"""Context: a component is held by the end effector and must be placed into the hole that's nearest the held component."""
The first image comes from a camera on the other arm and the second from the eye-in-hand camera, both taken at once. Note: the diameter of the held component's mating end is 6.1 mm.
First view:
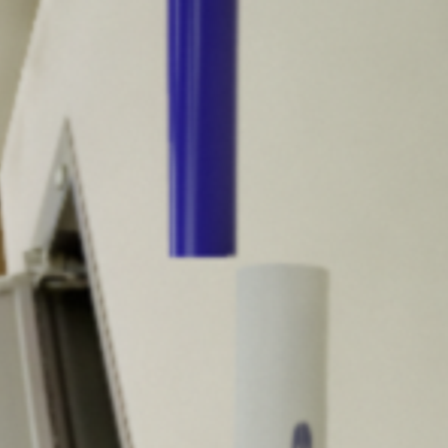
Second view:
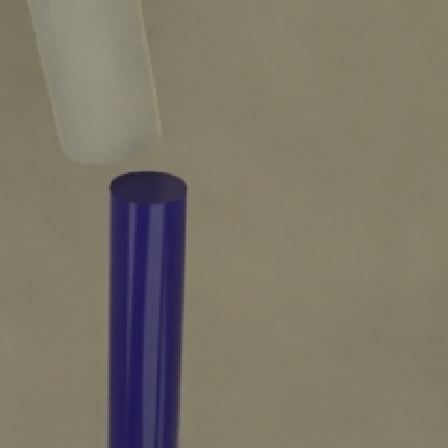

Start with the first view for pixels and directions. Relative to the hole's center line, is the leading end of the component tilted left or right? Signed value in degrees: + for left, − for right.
-1

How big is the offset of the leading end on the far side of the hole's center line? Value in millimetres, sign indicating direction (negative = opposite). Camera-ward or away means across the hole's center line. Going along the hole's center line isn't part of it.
0.3

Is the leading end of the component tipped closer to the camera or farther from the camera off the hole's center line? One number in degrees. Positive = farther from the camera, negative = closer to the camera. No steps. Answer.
11

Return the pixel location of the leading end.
[203, 256]

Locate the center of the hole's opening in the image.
[283, 271]

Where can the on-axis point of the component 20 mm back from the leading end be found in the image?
[202, 34]

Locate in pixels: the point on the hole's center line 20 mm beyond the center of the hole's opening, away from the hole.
[287, 58]

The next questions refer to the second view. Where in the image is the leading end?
[148, 187]

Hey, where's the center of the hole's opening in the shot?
[111, 138]

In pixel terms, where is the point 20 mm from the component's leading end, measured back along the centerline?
[144, 399]

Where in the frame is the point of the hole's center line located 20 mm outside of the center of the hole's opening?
[150, 330]

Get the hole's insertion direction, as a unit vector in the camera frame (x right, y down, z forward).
[-0.15, -0.81, -0.57]

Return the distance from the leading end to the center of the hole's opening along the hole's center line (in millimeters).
1.2 mm

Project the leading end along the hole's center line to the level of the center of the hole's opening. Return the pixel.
[145, 173]

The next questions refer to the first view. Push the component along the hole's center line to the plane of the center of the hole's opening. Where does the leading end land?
[203, 270]
